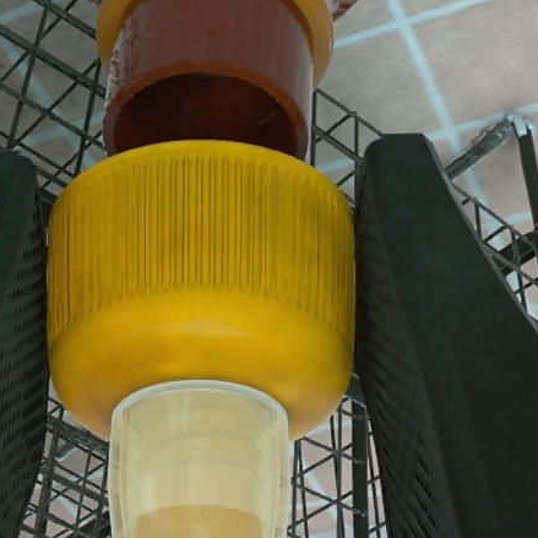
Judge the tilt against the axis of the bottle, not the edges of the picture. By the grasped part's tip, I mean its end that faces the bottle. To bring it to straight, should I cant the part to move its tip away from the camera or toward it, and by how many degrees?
Tip away from the camera, 8.6°
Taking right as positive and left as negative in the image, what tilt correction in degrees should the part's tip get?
3.9°
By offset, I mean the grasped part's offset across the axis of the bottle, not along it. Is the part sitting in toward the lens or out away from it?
in
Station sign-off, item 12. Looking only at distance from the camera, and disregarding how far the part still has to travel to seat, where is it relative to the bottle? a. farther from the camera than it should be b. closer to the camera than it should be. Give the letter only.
b
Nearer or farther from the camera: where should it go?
farther
